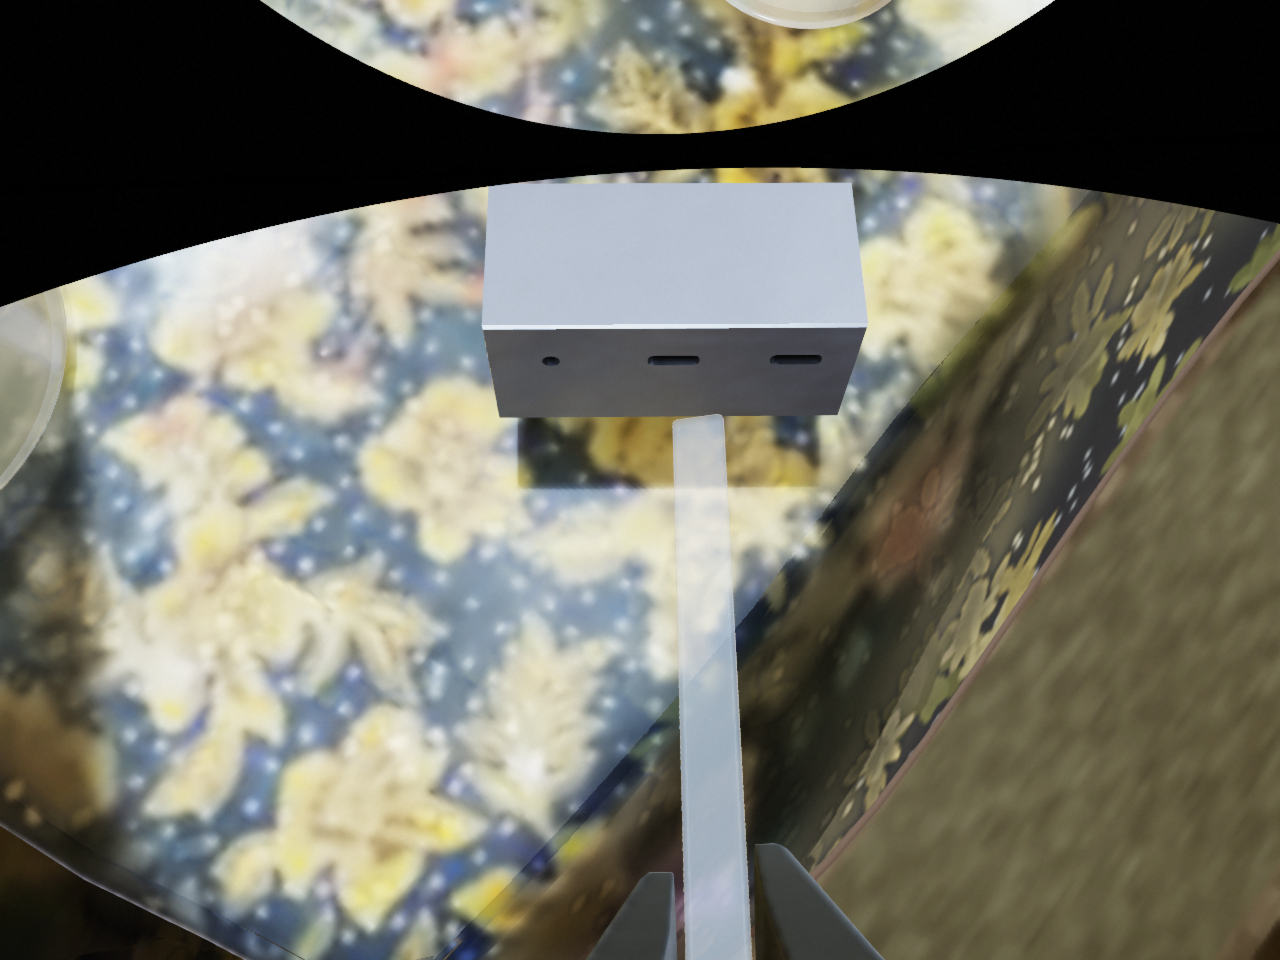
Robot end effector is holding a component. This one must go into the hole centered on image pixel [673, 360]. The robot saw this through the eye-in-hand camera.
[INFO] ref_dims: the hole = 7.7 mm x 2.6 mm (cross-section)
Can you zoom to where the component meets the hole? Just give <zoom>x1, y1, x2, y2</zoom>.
<zoom>390, 250, 850, 710</zoom>
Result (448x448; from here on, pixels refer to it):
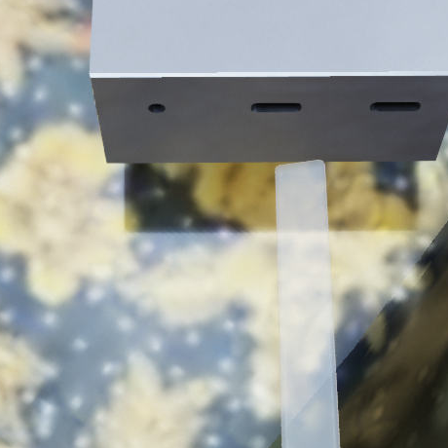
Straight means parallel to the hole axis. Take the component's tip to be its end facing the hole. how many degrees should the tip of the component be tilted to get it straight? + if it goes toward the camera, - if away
+6°
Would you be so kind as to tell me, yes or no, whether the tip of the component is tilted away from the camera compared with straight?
Yes
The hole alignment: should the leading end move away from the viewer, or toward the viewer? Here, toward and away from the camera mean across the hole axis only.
Away
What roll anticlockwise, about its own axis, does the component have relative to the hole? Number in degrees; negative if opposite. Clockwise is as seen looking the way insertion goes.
14
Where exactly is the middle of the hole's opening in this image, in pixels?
[276, 107]
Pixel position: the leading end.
[299, 164]
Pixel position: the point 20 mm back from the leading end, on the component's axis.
[305, 290]
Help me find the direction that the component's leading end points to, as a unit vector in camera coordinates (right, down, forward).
[-0.01, -0.85, 0.53]
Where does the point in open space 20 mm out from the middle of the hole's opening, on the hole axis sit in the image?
[280, 227]
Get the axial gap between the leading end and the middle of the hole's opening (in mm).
14
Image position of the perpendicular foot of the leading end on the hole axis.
[279, 191]
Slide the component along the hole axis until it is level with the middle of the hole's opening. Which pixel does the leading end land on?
[296, 77]
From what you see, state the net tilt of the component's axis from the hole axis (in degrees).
6
